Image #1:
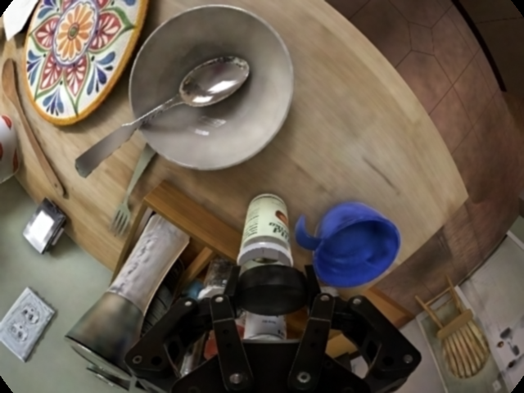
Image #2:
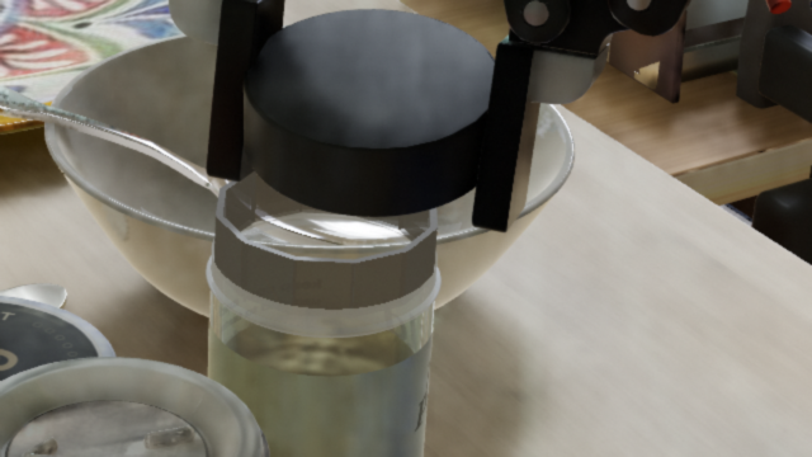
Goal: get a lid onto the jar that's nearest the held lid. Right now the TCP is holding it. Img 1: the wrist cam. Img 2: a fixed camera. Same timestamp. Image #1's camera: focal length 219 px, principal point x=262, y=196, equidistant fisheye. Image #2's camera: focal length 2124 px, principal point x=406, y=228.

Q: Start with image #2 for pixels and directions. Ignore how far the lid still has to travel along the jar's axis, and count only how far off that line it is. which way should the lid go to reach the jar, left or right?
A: left
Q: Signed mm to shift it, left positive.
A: 8 mm
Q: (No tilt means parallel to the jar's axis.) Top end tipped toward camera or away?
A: toward
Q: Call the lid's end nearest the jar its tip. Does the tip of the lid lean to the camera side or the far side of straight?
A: It leans to the far side, by 9°.
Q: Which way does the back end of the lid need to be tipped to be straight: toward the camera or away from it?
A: The back end needs to be tipped away from the camera.
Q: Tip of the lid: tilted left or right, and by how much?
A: Right by 2°
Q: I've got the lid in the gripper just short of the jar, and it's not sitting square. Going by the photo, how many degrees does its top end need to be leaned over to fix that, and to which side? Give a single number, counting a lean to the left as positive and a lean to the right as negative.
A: -2°
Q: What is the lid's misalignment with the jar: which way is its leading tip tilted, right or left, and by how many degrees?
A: Right, 2 degrees
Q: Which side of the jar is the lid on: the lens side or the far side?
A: the far side
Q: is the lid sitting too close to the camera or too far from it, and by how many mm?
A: too far from the camera, 4 mm
